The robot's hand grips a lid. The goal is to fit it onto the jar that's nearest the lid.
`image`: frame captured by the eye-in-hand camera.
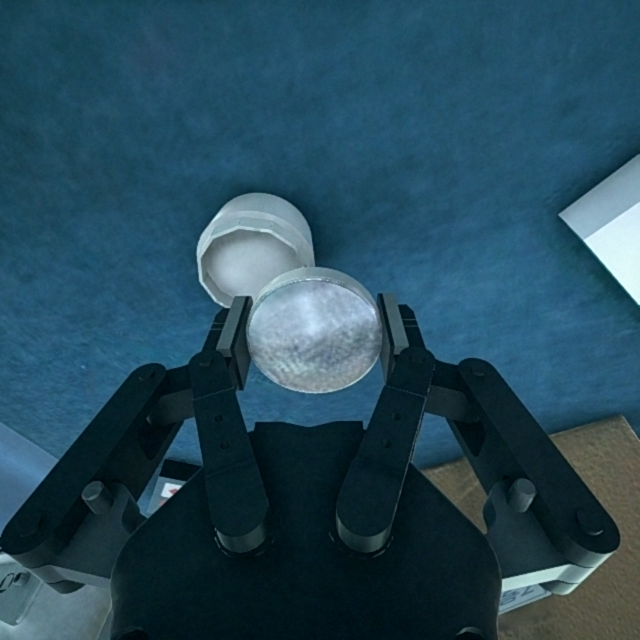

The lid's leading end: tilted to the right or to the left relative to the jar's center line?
right

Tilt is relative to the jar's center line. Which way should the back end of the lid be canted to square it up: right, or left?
It should be canted right.

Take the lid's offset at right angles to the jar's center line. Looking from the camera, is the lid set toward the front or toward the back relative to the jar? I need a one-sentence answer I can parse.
It is set toward the back.

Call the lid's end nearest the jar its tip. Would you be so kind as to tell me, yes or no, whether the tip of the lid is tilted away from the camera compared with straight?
Yes

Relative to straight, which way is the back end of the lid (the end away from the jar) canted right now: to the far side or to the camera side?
Camera side

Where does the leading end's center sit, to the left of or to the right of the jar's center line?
right

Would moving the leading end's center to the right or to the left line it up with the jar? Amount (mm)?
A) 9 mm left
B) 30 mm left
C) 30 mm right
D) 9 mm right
B

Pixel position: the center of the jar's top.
(253, 276)

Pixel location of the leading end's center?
(315, 326)

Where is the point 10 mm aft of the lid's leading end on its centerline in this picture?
(314, 339)

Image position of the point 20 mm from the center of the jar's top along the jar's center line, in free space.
(246, 305)

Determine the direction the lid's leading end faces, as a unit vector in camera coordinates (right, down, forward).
[0.02, -0.50, 0.87]

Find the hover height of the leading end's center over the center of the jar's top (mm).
18

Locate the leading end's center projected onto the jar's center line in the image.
(246, 302)

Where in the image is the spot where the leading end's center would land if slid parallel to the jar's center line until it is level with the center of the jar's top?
(316, 300)
